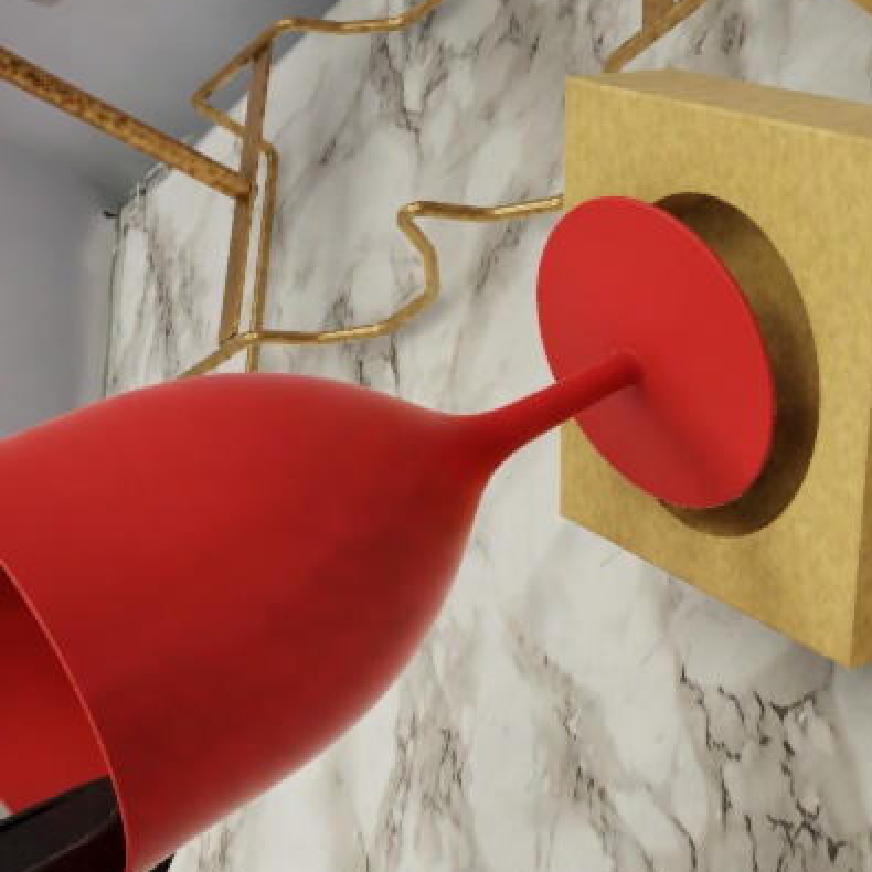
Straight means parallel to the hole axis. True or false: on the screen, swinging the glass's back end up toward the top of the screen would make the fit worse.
False

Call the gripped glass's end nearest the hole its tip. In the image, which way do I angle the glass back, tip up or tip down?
Tip down

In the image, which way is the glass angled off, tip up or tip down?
Tip up

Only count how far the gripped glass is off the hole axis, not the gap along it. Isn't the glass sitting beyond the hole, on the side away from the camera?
Yes

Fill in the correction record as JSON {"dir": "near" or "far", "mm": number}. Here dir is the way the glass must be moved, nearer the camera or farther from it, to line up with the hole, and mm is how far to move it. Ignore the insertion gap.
{"dir": "near", "mm": 3}

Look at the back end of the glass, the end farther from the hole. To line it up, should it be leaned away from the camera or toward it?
Away

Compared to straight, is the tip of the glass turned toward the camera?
No

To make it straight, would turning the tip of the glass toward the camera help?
Yes

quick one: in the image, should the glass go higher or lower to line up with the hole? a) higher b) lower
b

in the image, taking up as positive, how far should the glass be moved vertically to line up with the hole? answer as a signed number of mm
-5 mm

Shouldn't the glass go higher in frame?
No
